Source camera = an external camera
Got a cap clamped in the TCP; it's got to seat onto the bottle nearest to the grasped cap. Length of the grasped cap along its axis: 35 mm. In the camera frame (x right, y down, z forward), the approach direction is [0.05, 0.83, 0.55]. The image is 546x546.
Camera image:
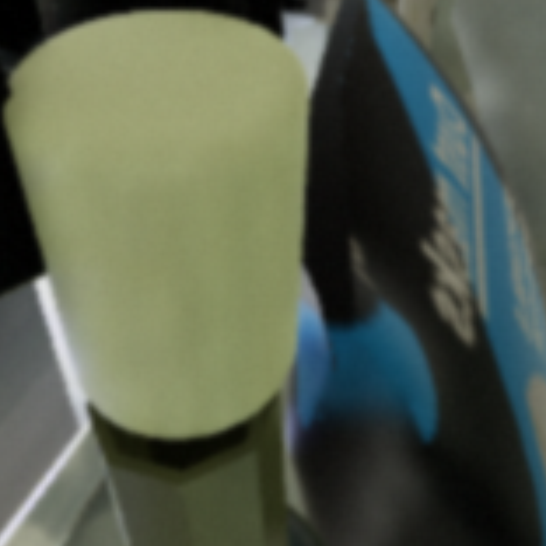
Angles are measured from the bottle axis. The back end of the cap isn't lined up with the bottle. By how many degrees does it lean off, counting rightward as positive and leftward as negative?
+3°
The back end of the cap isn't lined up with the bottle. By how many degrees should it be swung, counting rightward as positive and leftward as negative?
-3°
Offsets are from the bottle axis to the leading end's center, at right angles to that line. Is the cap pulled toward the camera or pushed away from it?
pushed
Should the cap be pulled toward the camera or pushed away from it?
pulled
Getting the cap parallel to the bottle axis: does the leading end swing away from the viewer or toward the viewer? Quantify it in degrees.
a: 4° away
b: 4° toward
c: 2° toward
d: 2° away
b
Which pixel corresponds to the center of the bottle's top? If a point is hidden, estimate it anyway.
(183, 395)
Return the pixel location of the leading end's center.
(186, 341)
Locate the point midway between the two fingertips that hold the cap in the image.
(144, 127)
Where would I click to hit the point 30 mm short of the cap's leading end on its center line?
(165, 111)
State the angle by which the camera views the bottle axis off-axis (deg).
40°
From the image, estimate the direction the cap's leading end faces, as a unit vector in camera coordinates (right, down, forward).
[-0.01, 0.80, 0.60]
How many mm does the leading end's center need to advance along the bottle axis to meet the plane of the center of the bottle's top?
3 mm
